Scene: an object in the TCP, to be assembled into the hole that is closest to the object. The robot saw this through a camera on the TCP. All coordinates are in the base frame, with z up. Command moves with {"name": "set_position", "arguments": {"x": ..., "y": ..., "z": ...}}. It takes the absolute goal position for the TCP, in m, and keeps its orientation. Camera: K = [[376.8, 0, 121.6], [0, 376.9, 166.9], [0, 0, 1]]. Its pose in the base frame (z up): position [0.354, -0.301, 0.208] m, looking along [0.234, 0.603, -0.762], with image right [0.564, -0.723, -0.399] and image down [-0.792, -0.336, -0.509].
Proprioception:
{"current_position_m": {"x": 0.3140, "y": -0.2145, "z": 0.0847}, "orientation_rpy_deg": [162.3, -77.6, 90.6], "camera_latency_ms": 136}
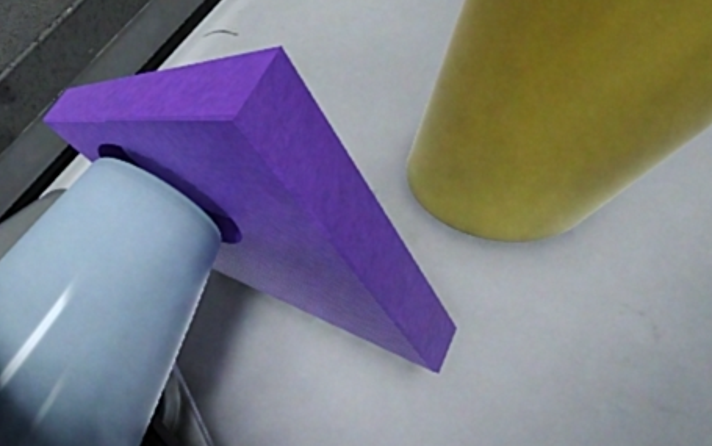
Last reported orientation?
[162.3, -77.6, 90.6]
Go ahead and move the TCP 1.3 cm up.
{"name": "set_position", "arguments": {"x": 0.3140, "y": -0.2145, "z": 0.0977}}
